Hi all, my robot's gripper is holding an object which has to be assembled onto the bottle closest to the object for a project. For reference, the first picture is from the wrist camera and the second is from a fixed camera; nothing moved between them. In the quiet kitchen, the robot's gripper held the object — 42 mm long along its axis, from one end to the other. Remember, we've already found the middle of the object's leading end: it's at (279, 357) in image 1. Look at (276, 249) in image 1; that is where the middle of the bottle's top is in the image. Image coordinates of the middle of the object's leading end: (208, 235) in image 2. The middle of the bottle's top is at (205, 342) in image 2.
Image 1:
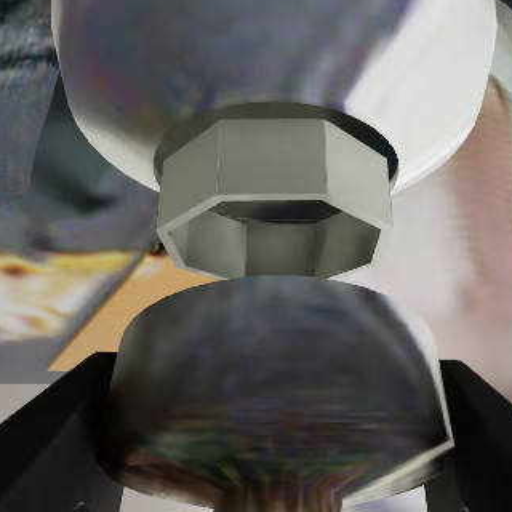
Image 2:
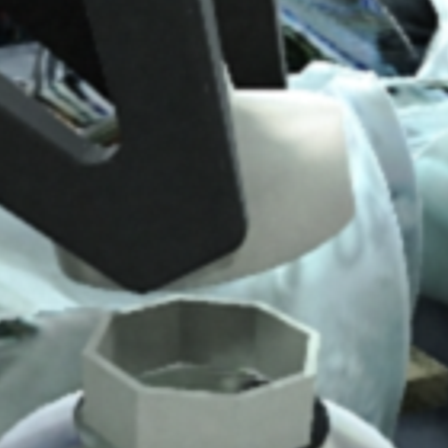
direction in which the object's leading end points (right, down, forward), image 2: [0.16, 0.85, 0.50]

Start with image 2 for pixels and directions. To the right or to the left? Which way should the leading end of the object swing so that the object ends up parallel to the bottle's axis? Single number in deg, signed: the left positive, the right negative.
13

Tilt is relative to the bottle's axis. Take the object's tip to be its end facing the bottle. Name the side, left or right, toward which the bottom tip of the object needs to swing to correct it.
left
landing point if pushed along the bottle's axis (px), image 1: (280, 249)

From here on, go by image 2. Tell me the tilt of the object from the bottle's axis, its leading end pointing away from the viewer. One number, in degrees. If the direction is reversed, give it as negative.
-2

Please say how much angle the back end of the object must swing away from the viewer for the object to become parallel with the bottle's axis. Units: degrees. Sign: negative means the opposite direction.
-2
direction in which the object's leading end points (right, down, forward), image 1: [-0.02, -0.76, 0.65]
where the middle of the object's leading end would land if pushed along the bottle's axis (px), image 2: (206, 340)
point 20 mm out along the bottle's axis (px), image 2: (208, 192)
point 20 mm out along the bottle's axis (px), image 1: (274, 405)
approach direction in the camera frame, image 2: [-0.07, 0.85, 0.52]
